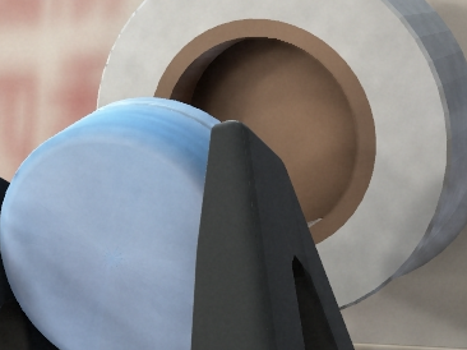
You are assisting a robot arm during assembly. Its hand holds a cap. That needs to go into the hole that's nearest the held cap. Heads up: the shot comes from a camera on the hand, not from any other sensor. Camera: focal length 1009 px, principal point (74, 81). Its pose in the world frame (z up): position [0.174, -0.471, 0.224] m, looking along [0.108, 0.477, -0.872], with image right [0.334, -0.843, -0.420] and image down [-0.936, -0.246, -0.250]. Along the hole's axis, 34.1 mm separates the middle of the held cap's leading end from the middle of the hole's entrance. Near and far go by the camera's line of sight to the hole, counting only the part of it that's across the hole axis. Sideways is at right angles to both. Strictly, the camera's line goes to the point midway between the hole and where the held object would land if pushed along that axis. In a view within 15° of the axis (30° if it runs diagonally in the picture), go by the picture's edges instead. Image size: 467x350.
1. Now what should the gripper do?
Tilt the cap's rear end 8.5° up in the image and 2.8° farther from the camera, pivoting on its leading end. Move the cap 4.5 mm up in the image and 2.5 mm closer to the camera. Then push it straight in.

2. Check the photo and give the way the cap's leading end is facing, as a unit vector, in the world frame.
[0.42, 0.13, -0.90]

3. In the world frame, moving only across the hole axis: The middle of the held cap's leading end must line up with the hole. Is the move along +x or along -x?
+x

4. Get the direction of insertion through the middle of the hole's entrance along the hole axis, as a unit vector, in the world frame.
[0.34, 0.00, -0.94]

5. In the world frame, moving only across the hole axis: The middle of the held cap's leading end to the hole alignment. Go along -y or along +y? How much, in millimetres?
0.8 mm +y

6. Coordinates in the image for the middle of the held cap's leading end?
(158, 213)

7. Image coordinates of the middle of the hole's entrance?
(255, 137)

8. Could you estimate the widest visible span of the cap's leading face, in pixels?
244

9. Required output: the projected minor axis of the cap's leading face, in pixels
213

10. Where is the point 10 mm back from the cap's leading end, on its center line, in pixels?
(129, 240)

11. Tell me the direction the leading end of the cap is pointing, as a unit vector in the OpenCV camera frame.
[0.41, -0.20, 0.89]

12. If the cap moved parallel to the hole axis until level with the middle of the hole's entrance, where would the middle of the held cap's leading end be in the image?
(253, 170)
